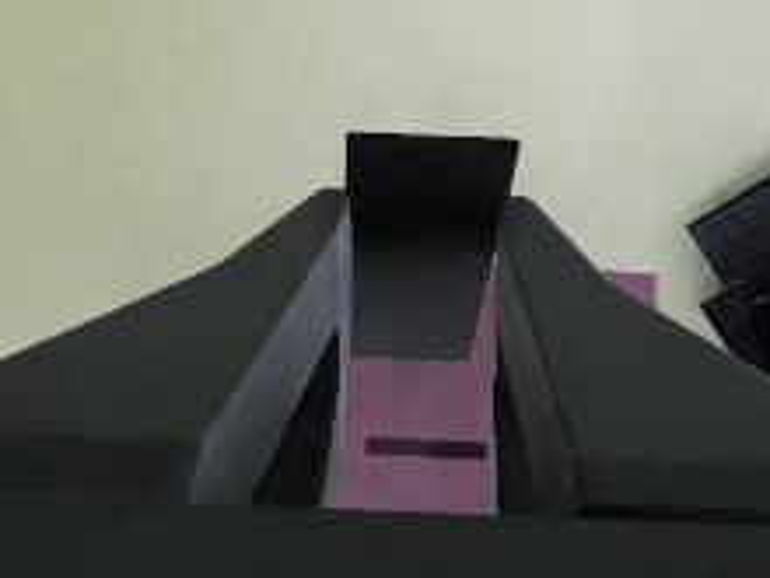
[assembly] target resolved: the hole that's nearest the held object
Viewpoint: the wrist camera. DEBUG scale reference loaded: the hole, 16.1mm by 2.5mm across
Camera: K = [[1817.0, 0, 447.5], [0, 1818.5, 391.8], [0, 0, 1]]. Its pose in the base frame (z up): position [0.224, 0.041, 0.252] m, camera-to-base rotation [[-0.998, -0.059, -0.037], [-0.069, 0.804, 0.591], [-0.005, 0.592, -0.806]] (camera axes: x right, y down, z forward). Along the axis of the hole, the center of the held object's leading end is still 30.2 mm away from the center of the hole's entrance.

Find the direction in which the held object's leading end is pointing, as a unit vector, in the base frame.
[0.01, 0.81, -0.59]
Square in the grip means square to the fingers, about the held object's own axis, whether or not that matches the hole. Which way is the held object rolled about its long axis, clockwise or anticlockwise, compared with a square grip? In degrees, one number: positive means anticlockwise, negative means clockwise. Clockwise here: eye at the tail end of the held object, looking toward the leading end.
1
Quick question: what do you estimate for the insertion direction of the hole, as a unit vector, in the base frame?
[0.00, 0.88, -0.47]
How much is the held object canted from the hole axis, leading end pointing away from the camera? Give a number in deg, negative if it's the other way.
8
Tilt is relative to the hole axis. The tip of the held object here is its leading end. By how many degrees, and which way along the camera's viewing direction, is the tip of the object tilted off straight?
8° away from the camera
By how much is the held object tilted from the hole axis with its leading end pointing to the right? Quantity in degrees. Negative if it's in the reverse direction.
-1
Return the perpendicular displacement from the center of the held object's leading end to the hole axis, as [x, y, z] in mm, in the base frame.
[-3.6, -0.8, -1.5]
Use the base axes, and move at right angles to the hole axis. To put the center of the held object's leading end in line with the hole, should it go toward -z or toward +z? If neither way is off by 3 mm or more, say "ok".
ok
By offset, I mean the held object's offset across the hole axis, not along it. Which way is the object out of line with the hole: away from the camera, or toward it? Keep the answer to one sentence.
It is out of line toward the camera.
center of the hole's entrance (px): (426, 448)
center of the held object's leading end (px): (406, 355)
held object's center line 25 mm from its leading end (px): (416, 278)
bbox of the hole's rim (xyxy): [364, 437, 487, 459]
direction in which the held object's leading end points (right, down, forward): [-0.06, 0.30, 0.95]
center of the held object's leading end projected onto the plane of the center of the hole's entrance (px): (397, 458)
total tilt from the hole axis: 8 deg
